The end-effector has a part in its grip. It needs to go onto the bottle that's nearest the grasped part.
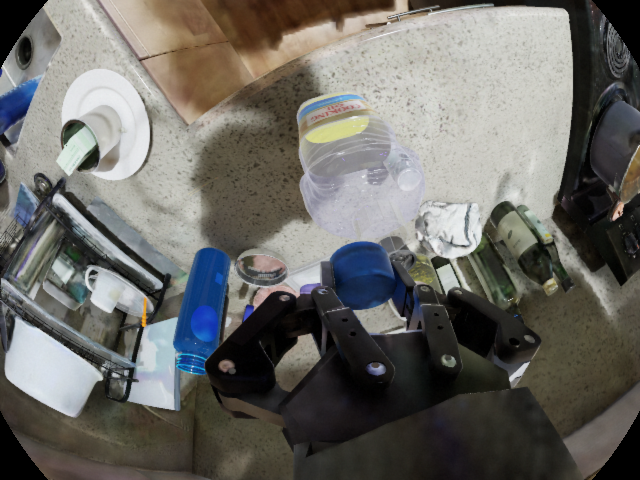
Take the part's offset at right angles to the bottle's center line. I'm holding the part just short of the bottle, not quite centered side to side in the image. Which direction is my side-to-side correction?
Rightward.

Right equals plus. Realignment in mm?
21 mm

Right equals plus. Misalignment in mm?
-21 mm

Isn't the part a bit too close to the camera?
No

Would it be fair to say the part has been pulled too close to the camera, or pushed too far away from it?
pushed

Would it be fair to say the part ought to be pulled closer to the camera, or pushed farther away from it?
pulled
